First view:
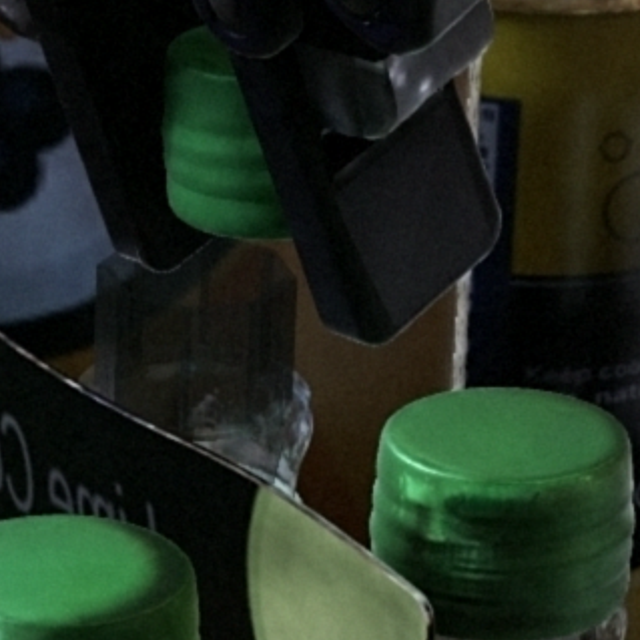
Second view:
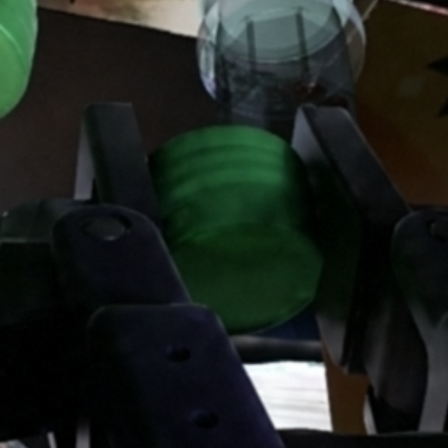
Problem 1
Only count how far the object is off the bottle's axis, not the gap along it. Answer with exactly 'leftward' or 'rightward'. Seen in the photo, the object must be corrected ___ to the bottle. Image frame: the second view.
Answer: rightward
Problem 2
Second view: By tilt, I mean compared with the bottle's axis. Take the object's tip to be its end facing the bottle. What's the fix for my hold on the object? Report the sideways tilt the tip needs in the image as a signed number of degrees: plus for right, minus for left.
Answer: 5°
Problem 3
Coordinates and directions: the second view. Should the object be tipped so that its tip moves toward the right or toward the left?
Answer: Its tip should move toward the right.
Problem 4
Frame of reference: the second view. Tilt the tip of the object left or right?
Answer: Right
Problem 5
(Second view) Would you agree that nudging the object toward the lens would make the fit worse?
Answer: No
